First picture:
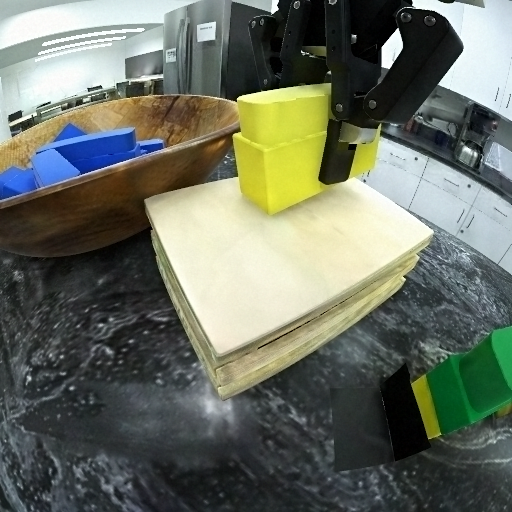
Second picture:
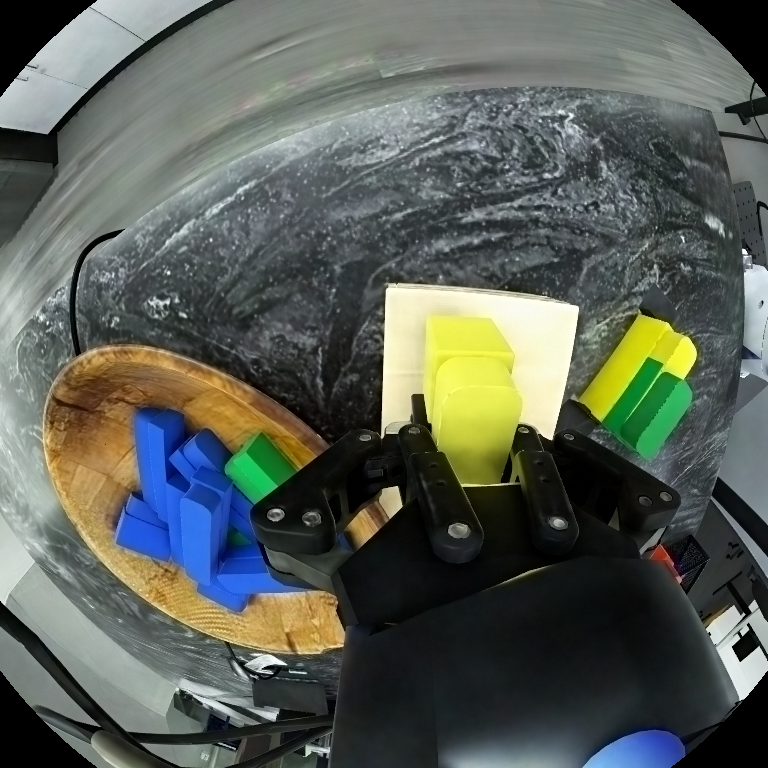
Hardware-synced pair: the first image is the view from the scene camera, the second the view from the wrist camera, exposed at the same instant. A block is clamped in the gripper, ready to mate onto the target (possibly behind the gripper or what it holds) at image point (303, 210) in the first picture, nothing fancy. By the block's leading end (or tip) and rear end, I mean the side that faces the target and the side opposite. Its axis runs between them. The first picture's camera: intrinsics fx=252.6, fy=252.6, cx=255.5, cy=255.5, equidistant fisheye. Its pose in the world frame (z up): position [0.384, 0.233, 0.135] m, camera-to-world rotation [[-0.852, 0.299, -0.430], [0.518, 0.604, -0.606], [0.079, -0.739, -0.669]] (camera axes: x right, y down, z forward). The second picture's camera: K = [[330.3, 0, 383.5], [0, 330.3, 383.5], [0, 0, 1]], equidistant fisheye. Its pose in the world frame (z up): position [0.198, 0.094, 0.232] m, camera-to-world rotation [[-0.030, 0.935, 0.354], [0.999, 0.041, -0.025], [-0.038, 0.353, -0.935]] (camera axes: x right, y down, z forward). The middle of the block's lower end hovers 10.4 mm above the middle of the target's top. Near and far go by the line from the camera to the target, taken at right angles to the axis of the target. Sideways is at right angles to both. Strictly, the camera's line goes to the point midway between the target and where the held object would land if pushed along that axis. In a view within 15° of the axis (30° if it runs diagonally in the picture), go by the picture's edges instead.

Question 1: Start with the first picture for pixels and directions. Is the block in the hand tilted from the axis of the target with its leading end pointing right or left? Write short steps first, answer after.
Leading end at (314, 176)
50 mm back along its center line: (317, 103)
If it were straight, that would be at (329, 102)
The difference has a component of 11.7 px left
At about 1.75 px/mm, that's 11.7 / 1.75 = 6.7 mm
Its rear end leans asin(6.7 / 50) = 8° that way, so its leading end points right
=> Right
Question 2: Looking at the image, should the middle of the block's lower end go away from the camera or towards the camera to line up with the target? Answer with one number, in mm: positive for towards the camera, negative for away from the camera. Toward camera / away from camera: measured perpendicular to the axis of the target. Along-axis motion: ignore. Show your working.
The first picture: leading end at (314, 176), target at (303, 210)
The second picture: leading end at (451, 400), target at (473, 430)
Let g be the gap along the axis, d the offset away from the first picture's camera, and s the offset to the right in the first picture
s ≈ 2.5 mm
In the first picture it looks 23.6 mm out along the axis: 0.87 g + 0.5 d = 23.6
In the second picture it looks -19.3 mm out along the axis: 0.52 g - 0.83 d - 0.21 s = -19.3
Solving: g = 10.4 mm, d = 29.1 mm
=> 29.1
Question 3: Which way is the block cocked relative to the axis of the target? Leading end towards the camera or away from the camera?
Away
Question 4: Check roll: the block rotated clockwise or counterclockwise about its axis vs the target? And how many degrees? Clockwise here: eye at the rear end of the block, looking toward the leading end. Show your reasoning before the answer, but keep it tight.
Across its leading end, its midline runs from (298, 168) to (331, 187)
Matched to the target, that would run from (299, 167) to (331, 187)
So it's rolled about 2° counterclockwise
=> 2° counterclockwise
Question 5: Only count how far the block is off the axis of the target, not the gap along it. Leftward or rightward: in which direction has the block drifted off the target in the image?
Rightward
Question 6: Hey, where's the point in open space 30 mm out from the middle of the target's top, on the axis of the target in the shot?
(313, 162)
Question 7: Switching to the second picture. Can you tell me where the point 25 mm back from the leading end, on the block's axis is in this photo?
(457, 430)
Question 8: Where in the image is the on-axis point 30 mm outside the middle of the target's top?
(485, 457)
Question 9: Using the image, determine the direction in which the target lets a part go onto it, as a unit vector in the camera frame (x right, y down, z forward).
[0.04, -0.35, 0.93]
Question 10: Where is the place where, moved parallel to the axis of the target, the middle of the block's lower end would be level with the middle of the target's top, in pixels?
(448, 393)
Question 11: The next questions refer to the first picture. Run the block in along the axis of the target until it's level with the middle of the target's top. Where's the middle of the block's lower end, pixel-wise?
(311, 190)
